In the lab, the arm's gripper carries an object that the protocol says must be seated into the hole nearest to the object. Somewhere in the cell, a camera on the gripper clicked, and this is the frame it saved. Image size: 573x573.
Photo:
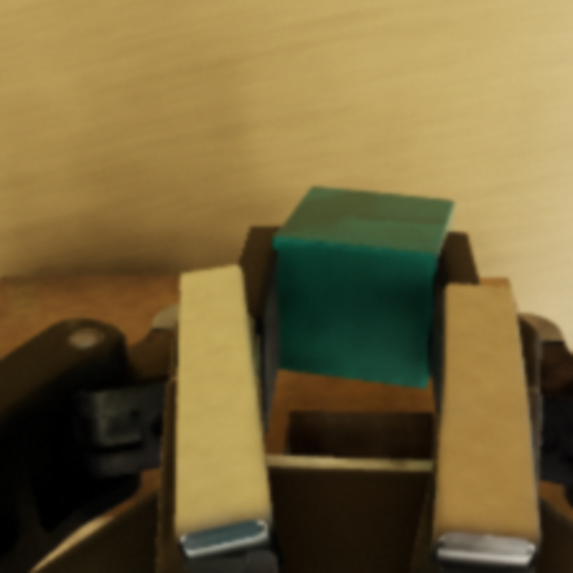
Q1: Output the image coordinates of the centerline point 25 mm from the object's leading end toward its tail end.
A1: (367,228)
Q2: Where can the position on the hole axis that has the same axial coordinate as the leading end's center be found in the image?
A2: (361,377)
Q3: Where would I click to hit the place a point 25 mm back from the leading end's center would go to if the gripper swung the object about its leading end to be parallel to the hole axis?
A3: (365,227)
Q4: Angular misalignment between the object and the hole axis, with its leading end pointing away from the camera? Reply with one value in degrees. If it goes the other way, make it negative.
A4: 1
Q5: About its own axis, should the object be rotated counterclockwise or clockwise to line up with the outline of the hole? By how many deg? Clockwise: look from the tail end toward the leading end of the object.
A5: counterclockwise, 12 deg
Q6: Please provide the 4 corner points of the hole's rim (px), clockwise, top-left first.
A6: (288,410), (433,412), (441,494), (278,492)
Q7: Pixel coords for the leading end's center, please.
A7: (364,345)
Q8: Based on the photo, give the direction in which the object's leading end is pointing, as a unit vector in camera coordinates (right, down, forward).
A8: [-0.02, 0.84, 0.53]
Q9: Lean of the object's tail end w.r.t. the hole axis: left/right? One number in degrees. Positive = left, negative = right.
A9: -1
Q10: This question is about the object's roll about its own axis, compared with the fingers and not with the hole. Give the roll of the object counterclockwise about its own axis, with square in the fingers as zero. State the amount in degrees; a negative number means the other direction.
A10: -11
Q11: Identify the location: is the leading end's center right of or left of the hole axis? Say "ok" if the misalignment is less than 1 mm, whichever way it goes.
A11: ok
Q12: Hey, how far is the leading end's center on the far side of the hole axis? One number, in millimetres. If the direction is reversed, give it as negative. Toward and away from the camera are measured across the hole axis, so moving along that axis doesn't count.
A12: 12.6
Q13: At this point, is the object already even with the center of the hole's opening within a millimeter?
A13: no
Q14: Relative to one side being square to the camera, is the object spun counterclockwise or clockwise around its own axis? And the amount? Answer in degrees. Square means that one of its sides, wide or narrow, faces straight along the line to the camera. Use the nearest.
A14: clockwise, 11 deg
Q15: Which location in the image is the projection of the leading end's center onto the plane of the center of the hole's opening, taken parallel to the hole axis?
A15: (363,415)
